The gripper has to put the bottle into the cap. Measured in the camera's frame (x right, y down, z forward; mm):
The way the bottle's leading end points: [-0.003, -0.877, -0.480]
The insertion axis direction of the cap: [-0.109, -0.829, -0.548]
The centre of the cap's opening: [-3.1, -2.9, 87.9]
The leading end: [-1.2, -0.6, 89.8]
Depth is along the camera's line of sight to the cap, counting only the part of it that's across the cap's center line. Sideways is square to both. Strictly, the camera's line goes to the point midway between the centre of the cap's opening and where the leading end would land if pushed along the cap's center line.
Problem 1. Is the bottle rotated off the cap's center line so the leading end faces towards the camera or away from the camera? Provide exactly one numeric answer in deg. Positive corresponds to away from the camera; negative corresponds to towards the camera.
4
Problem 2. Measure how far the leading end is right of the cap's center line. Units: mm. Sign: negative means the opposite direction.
2
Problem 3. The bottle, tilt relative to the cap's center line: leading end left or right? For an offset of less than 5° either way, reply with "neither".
Right
